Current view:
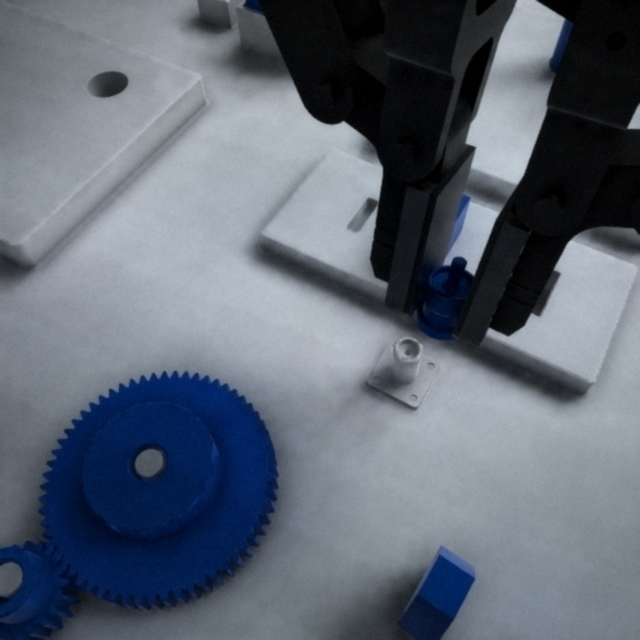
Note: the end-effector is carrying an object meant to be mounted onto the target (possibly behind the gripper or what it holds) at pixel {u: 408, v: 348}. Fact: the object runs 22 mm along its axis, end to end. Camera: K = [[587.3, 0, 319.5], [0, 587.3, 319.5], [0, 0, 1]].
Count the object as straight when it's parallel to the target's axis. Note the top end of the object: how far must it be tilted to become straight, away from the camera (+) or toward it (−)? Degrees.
-10°

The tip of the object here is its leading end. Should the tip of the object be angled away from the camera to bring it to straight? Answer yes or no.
yes

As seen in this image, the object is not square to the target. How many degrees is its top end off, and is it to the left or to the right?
2 degrees, to the right

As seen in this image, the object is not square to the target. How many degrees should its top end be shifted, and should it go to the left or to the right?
2 degrees, to the left

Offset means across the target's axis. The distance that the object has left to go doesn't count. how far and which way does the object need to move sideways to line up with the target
6.5 mm left
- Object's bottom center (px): (440, 321)
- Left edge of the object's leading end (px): (414, 314)
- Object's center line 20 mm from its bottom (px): (458, 265)
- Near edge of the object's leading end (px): (436, 340)
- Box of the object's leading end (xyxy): [414, 302, 466, 341]
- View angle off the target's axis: 30°
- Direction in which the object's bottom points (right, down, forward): [-0.06, 0.66, 0.75]
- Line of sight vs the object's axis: 44°
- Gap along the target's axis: 0.0158 m
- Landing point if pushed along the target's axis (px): (432, 351)
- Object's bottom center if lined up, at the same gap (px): (414, 319)
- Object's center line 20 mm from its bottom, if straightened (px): (453, 275)
